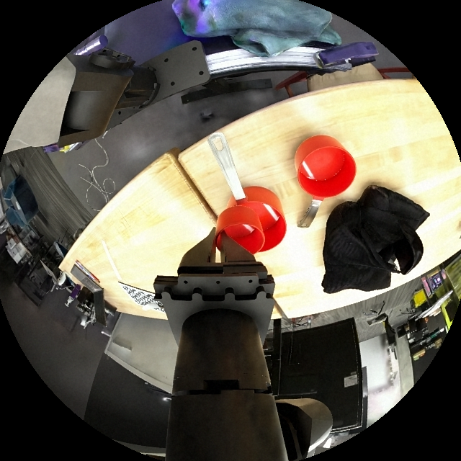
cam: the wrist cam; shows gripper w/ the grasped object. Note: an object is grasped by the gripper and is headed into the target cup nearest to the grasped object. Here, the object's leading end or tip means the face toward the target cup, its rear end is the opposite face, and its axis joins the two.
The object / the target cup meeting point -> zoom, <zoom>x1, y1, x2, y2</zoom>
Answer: <zoom>140, 150, 320, 330</zoom>
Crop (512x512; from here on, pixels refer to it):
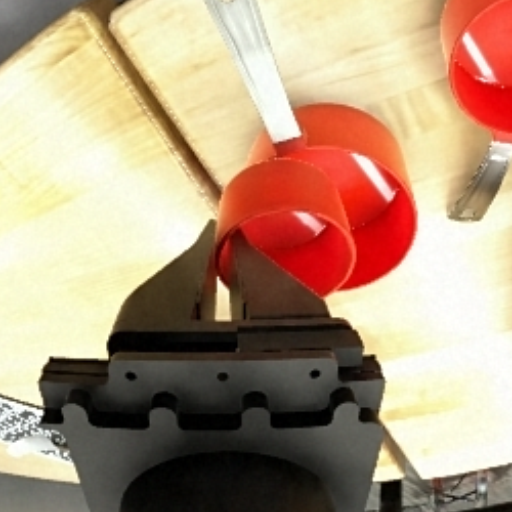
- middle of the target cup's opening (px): [324, 228]
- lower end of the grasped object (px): [279, 205]
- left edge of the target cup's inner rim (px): [234, 219]
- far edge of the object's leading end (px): [276, 248]
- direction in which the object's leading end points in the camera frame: [-0.03, -0.65, 0.76]
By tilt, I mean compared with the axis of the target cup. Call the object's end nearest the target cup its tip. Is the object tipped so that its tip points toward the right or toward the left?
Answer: Its tip points toward the left.
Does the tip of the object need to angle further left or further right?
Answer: Further right
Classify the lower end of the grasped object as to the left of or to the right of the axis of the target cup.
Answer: left
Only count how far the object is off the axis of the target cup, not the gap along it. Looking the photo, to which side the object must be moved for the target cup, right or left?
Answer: Right
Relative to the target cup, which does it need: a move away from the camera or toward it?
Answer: away
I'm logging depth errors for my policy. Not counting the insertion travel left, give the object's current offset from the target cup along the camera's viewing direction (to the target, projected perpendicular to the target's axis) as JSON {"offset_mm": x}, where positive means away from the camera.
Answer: {"offset_mm": -18}
